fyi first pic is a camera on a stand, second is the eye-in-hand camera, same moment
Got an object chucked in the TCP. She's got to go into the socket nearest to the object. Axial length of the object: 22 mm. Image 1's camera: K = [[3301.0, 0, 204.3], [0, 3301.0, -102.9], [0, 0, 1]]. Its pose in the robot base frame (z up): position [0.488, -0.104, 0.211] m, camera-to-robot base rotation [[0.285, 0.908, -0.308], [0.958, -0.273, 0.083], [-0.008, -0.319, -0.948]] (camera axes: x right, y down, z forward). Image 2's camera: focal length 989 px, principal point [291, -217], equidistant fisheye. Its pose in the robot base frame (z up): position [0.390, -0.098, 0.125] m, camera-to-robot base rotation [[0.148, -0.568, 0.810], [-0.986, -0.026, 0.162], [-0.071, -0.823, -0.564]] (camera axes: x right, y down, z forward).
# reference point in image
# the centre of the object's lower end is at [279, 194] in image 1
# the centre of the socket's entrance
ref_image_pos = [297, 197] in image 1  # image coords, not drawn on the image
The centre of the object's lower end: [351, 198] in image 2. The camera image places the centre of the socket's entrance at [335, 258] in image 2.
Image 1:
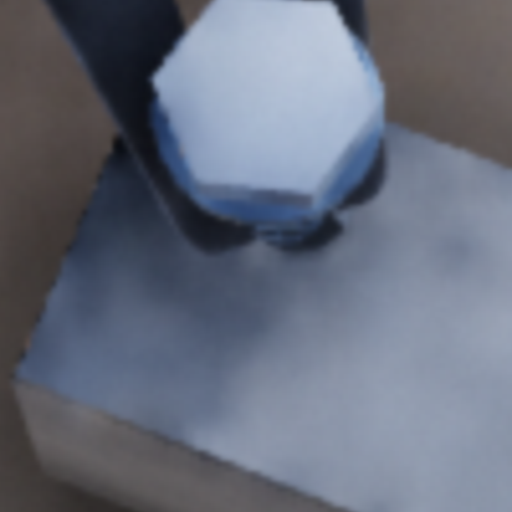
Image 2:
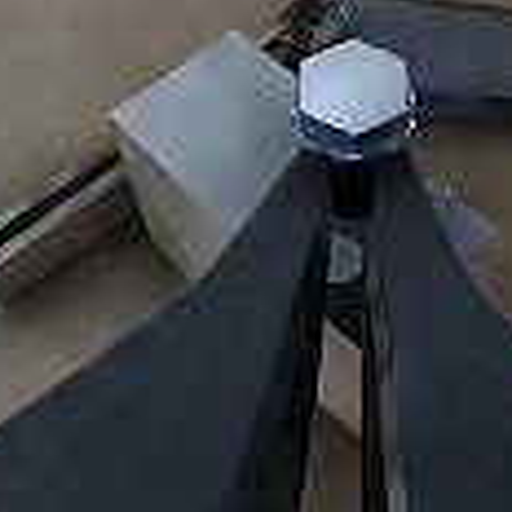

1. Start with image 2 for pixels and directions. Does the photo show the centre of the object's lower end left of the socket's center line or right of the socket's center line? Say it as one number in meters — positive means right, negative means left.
0.0022
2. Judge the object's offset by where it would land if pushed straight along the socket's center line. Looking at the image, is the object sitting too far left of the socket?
No
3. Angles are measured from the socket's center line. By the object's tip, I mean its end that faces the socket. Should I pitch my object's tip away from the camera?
No.
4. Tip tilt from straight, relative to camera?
2° away from the camera.
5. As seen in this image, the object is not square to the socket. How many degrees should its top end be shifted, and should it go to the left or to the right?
2 degrees, to the left
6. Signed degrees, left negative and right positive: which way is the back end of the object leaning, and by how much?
+2°
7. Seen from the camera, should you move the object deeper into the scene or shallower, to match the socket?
Shallower
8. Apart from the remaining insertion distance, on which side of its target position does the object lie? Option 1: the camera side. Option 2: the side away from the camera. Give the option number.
2
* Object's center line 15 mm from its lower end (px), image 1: [270, 125]
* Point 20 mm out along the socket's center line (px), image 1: [303, 111]
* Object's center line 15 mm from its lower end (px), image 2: [353, 124]
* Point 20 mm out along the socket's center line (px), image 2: [328, 169]
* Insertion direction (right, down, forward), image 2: [0.07, 0.82, 0.56]
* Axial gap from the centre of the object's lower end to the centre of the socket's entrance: 0.0111 m
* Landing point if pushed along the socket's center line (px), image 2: [353, 245]
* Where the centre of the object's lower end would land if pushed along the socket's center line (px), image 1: [277, 238]
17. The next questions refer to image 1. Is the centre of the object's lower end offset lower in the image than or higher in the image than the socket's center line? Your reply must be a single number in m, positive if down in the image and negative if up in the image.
0.0025
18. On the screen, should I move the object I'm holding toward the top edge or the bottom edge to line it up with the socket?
top
